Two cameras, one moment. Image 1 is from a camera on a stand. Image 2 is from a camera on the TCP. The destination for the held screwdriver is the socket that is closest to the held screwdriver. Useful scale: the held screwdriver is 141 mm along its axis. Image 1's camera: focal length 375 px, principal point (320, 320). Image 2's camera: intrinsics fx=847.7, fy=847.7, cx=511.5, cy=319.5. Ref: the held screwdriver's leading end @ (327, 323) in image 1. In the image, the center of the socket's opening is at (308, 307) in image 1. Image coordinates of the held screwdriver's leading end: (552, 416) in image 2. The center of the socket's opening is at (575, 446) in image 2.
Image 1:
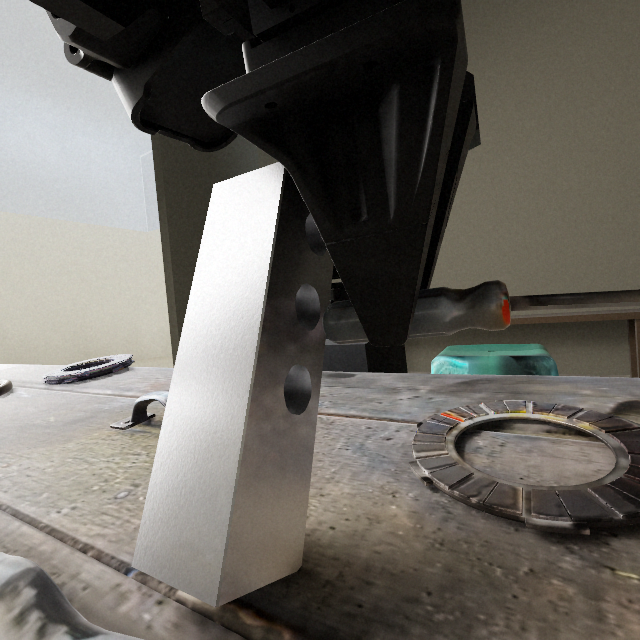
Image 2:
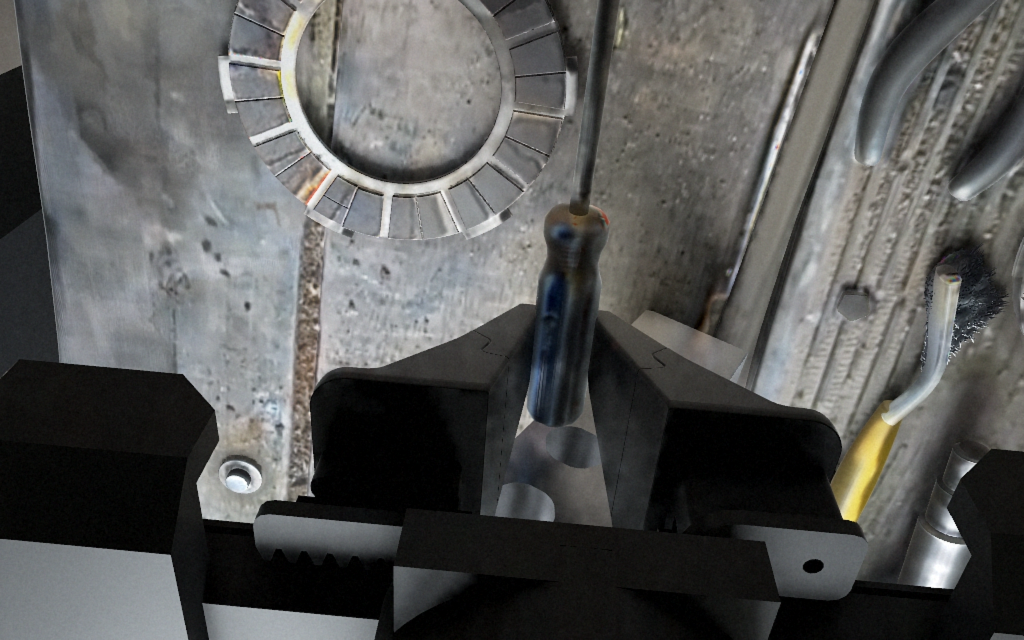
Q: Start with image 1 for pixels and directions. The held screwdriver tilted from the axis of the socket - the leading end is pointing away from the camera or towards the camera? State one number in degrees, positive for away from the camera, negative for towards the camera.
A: -6

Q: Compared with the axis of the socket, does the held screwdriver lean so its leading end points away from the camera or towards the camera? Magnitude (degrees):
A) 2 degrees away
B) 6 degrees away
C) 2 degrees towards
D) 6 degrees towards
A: D

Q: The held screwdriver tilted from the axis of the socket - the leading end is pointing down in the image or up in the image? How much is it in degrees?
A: Down, 1 degree

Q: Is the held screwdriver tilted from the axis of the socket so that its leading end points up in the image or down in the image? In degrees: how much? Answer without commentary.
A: Down, 1 degree

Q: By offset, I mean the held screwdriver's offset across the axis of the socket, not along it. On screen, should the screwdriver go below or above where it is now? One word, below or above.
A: above

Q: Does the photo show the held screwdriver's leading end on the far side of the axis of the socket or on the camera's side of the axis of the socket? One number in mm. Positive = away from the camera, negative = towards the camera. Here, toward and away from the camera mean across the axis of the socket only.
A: 7.2
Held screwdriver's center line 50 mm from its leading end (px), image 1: (482, 311)
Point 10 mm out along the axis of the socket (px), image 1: (334, 304)
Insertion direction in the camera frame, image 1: [-0.85, 0.05, 0.52]
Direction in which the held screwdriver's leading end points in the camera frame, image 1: [-0.90, 0.08, 0.43]
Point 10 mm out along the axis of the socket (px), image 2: (584, 415)
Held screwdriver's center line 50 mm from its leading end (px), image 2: (576, 239)
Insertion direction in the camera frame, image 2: [-0.18, 0.84, 0.51]
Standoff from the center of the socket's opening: 2.7 mm
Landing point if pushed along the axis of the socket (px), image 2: (550, 424)
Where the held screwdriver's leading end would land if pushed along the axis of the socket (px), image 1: (320, 323)
